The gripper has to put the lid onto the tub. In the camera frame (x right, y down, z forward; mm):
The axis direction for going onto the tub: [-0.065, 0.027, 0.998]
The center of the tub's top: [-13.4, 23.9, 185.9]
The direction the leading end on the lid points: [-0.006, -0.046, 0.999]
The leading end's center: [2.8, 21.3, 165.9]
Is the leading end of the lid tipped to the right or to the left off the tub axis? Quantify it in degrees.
3 degrees right
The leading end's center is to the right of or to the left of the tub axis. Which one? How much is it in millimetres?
15 mm right
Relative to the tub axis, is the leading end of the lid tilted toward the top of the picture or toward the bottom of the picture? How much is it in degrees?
4 degrees up
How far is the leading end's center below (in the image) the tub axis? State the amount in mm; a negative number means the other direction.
-2
